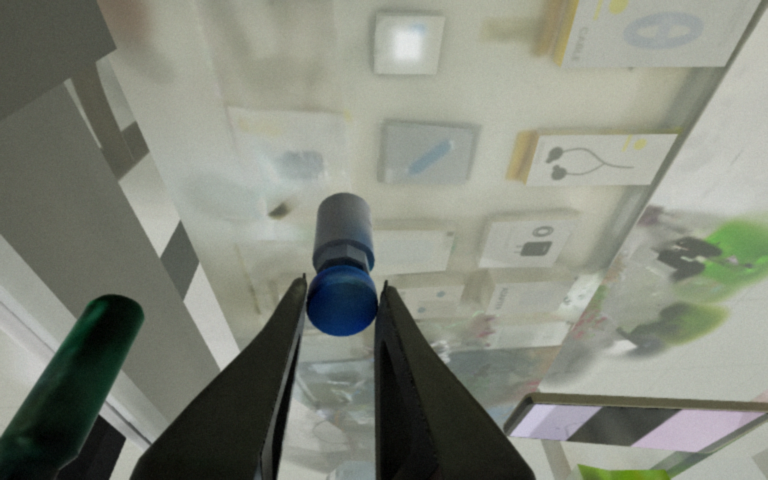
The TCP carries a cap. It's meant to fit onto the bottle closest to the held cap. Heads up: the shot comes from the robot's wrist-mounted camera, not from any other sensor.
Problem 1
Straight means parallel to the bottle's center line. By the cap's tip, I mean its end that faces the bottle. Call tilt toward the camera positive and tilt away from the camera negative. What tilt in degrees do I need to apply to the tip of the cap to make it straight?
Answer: +14.9°
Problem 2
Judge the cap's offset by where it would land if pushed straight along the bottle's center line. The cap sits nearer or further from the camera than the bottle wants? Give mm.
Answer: Further, 3.2 mm.
